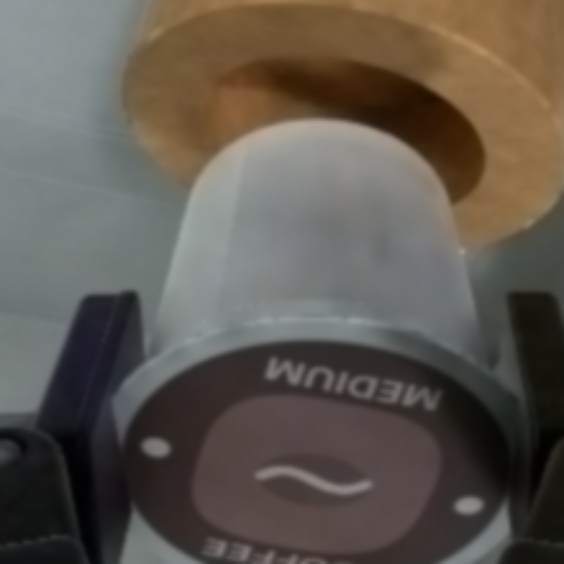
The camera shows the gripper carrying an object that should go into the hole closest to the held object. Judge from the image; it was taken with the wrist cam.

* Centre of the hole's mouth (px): (339, 143)
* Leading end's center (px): (318, 221)
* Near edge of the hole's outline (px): (358, 61)
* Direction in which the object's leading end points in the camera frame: [0.05, -0.65, 0.75]
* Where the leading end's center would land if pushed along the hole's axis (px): (336, 142)
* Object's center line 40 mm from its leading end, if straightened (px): (255, 497)
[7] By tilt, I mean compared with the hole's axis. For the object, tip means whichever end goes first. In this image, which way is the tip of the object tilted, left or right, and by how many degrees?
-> Left, 8 degrees
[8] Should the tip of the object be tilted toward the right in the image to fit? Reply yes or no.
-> yes
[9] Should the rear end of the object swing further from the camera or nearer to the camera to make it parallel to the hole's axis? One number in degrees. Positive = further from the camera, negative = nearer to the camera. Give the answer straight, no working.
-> 20
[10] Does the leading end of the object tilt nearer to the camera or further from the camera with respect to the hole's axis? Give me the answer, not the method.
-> Further
